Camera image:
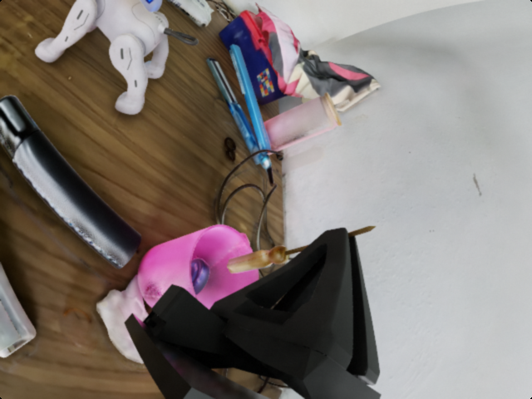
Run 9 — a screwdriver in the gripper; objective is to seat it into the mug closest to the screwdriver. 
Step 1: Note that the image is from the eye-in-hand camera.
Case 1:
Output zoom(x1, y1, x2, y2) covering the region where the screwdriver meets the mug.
zoom(90, 179, 310, 399)
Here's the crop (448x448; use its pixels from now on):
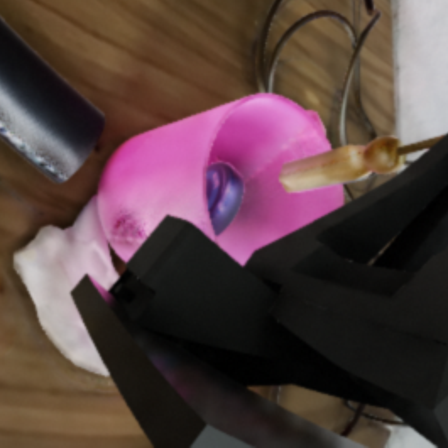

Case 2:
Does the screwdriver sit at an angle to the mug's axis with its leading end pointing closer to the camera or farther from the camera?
Farther

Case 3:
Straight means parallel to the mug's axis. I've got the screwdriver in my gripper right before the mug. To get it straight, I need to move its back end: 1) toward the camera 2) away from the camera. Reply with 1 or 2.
2

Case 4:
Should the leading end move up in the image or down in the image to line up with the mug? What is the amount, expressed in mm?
5.7 mm down

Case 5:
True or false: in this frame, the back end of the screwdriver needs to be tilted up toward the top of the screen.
False

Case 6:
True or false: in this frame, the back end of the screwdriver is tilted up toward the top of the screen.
True

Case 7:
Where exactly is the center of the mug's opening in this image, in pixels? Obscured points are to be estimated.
[284, 193]

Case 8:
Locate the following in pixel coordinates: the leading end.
[287, 178]

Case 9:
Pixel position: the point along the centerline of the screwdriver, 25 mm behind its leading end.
[331, 168]

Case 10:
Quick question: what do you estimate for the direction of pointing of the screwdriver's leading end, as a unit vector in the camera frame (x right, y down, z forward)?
[-0.73, 0.34, 0.59]

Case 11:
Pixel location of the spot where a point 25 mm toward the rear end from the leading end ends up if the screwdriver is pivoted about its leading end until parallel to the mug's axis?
[338, 170]

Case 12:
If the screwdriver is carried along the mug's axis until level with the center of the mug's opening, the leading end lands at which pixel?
[282, 179]

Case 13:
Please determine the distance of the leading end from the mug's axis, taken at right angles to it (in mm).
5.7
